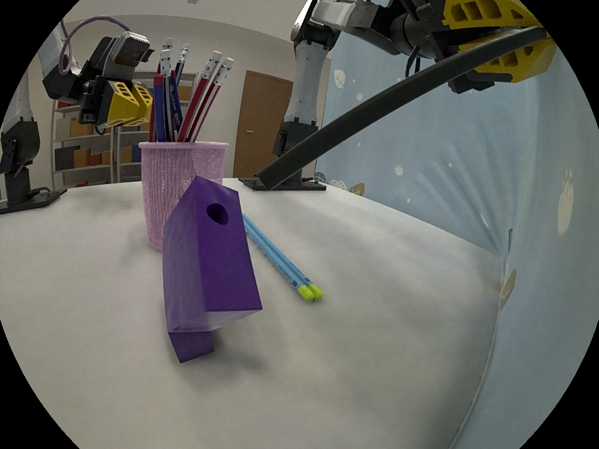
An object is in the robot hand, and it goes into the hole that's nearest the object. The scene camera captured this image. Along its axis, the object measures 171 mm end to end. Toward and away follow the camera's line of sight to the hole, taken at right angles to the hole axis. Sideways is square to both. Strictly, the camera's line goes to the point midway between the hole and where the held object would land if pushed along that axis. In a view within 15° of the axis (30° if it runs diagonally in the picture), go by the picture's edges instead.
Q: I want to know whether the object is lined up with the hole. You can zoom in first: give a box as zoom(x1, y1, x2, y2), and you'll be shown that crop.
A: zoom(160, 120, 340, 300)
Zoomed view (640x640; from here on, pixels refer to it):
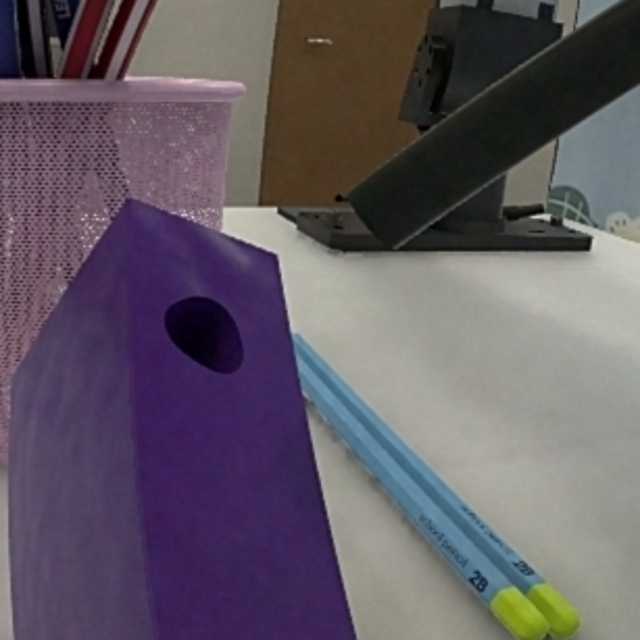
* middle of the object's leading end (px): (374, 215)
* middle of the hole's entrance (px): (206, 332)
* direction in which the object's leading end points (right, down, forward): [-0.81, 0.48, 0.34]
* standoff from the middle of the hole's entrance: 22.2 mm
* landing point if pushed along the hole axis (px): (243, 342)
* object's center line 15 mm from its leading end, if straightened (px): (489, 111)

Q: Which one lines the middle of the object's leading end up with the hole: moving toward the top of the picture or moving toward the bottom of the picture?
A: up

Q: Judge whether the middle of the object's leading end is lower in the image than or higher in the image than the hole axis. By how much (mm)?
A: 3.7 mm lower

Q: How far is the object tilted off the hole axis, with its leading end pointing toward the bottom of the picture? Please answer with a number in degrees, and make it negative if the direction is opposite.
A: -6

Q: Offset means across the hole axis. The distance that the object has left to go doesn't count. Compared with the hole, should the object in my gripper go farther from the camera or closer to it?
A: It should go closer to the camera.
